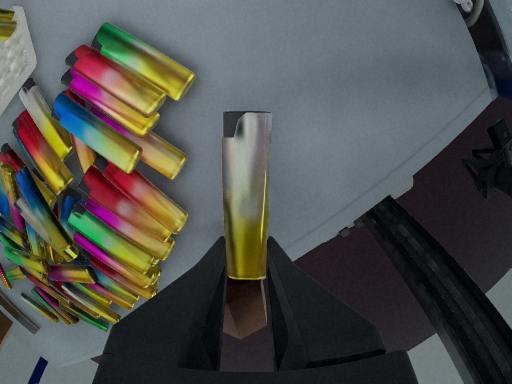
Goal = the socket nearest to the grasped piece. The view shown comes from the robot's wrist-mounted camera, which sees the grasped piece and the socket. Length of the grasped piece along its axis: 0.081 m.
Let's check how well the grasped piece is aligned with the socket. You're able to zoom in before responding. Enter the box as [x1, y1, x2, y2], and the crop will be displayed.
[180, 120, 360, 300]
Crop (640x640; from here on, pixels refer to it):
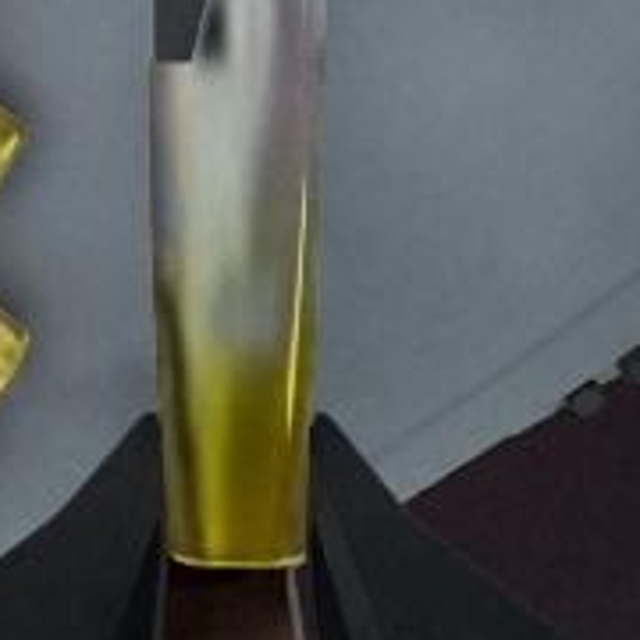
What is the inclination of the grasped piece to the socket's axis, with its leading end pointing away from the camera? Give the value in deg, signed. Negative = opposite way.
-6
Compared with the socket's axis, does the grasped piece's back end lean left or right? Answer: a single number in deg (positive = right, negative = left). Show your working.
Leading end at (237, 551)
50 mm back along its center line: (235, 222)
If it were straight, that would be at (178, 243)
The difference has a component of 63.5 px right
At about 8.35 px/mm, that's 63.5 / 8.35 = 7.6 mm
Its back end leans asin(7.6 / 50) = 9° that way, so its leading end points left
Answer: 9
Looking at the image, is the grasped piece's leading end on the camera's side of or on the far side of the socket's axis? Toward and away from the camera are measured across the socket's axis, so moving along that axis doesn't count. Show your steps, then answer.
Leading end at (237, 551), socket at (180, 560)
Gap along the axis ≈ 3.9 mm
Pushed straight in, it lands at (241, 569)
Its miss has a component of 22.1 px towards the camera
Scale that way ≈ 4.59 px/mm
Offset = 22.1 / 4.59 = 4.8 mm
Answer: Camera's side
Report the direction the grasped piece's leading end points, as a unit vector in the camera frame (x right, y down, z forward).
[-0.01, 0.95, 0.31]
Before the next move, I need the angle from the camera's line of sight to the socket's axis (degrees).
46
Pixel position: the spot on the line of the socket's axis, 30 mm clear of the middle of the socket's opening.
(140, 404)
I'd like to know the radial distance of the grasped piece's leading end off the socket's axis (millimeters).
9.9
